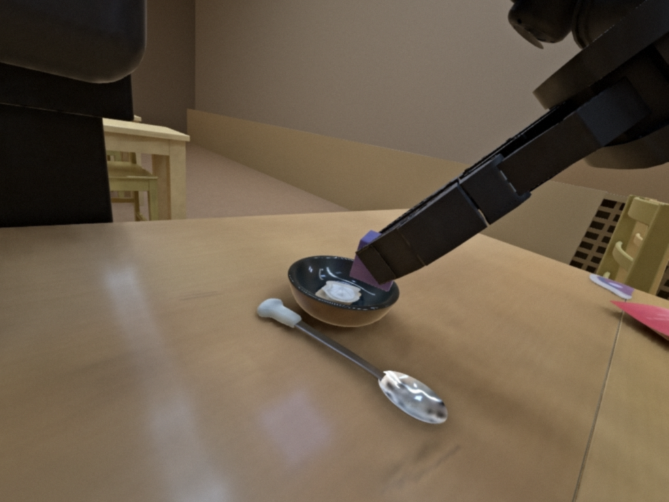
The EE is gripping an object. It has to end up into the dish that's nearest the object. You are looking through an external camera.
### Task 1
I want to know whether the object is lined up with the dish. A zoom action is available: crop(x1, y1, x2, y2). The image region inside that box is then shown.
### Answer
crop(180, 120, 520, 460)
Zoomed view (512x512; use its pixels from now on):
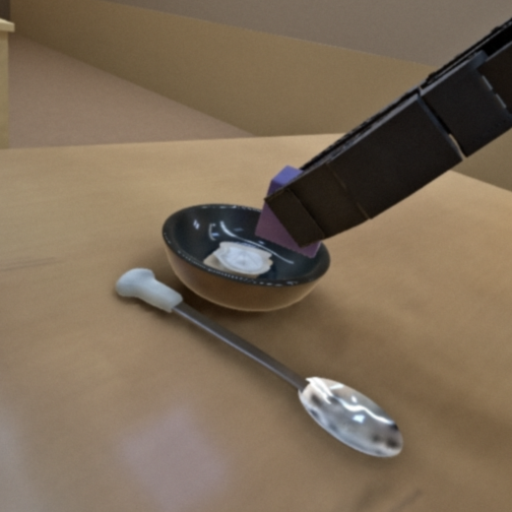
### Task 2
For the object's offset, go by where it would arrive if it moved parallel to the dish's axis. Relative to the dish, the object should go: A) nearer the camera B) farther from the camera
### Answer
B
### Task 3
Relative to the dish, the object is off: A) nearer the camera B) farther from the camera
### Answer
A
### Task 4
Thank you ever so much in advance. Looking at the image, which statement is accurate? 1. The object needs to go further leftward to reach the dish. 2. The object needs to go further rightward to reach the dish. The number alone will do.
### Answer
1
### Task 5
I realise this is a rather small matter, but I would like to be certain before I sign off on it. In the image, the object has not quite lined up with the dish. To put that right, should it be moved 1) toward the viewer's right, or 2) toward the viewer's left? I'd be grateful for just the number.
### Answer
2
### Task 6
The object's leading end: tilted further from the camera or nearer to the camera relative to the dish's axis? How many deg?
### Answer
1° further
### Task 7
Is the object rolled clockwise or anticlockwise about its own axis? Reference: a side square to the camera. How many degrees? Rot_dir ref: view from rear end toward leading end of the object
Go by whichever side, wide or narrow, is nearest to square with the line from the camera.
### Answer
6° clockwise
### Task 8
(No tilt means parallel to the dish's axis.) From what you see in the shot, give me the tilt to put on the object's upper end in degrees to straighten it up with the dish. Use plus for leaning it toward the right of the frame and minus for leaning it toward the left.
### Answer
-4°
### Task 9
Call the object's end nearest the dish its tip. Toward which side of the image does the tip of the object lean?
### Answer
Left
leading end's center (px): [290, 235]
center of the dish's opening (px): [247, 237]
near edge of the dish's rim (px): [234, 274]
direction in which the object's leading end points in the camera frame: [-0.24, 0.89, 0.39]
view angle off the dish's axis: 64°
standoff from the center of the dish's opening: 20.1 mm
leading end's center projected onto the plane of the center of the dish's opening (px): [281, 271]
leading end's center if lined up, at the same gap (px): [253, 204]
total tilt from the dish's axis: 4°
